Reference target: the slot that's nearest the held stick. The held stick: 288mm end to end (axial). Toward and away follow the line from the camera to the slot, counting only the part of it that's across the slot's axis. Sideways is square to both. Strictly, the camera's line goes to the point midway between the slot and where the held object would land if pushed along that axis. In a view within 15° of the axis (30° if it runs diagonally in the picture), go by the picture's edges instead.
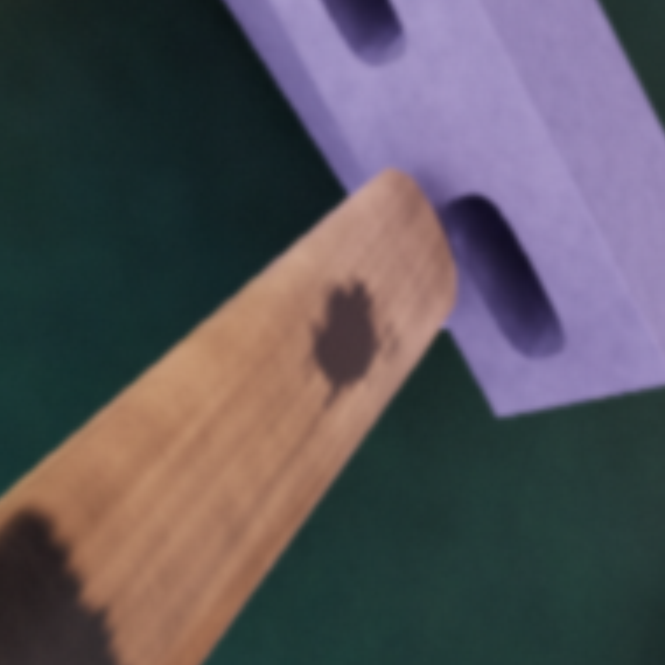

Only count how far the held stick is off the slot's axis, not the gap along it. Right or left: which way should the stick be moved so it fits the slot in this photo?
right
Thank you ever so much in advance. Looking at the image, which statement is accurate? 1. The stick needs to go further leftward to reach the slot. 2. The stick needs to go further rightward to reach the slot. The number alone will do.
2
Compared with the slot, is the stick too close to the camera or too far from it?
Too close
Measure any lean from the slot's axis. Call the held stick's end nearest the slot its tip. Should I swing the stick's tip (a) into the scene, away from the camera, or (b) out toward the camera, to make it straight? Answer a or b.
b
